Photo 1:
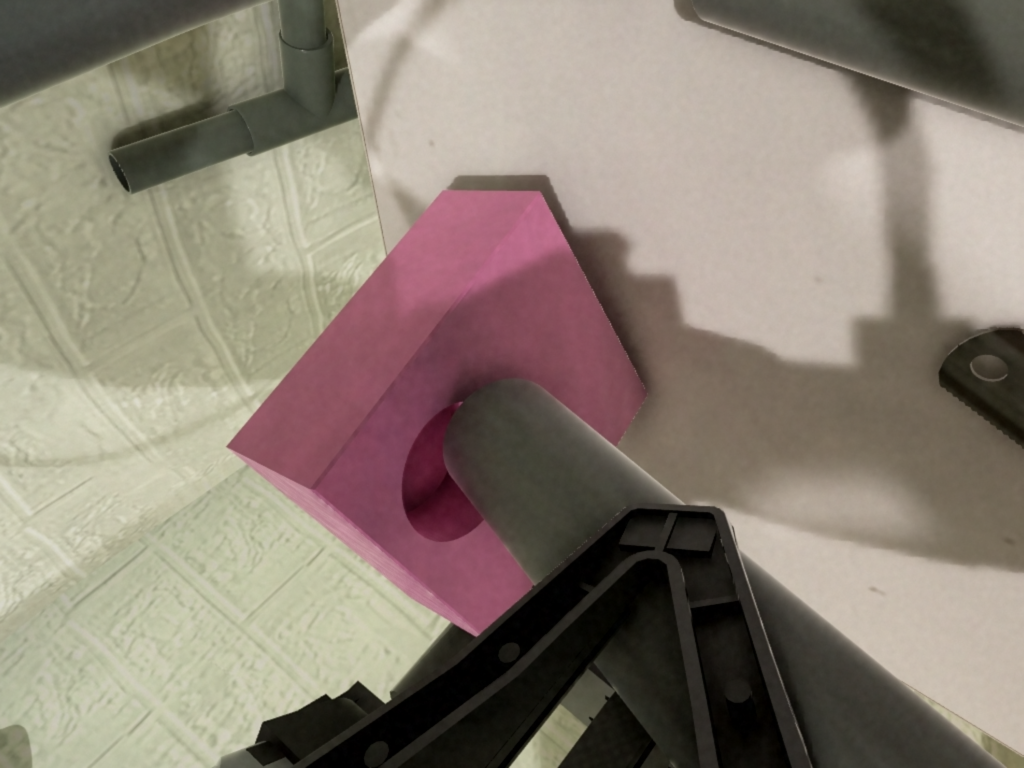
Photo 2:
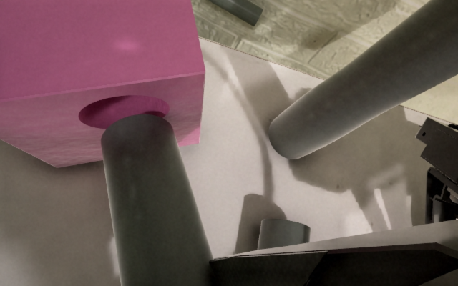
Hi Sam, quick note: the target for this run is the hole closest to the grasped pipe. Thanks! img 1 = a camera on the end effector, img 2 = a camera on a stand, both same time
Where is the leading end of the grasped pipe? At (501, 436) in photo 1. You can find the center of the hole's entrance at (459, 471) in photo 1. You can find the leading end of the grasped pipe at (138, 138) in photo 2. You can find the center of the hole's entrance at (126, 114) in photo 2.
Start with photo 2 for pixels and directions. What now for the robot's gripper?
Swing the grasped pipe's back end 3° left and 22° away from the camera, pivoting on its leading end. Shift the grasped pipe 3.1 mm left and 9.5 mm toward the camera. Then slide it straight in.
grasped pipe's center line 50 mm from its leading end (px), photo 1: (642, 581)
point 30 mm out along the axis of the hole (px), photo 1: (570, 514)
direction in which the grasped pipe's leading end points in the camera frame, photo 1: [-0.44, -0.38, 0.81]
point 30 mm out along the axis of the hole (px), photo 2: (138, 199)
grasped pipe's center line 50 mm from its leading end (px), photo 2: (168, 270)
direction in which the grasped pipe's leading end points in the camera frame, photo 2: [-0.33, -0.77, 0.55]
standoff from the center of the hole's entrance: 6.4 mm
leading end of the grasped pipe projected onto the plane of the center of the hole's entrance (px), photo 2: (136, 122)
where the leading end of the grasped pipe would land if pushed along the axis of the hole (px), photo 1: (480, 429)
